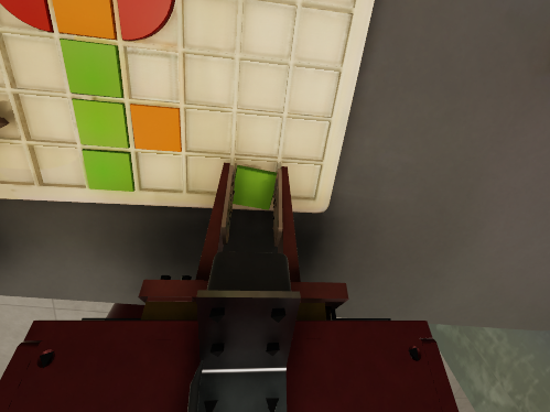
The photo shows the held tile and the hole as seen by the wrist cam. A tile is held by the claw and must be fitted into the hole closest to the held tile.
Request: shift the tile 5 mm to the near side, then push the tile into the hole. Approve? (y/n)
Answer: No. Roll the tile 7° counterclockwise, as seen from its rear end. Then make that move, and guide it straight in.

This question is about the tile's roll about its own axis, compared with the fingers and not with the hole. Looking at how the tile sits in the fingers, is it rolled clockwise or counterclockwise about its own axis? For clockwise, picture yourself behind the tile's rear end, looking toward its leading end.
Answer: Clockwise

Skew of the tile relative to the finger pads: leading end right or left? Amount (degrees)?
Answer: Can't tell exactly from this view: somewhere between 10° left and 26° right. A closer look or another angle would help.
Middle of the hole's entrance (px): (254, 179)
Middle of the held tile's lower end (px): (253, 186)
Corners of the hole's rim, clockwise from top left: (234, 158), (277, 162), (272, 198), (232, 195)
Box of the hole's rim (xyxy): [232, 158, 277, 198]
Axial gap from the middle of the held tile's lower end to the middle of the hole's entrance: 1 mm
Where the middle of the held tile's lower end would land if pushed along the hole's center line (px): (253, 186)
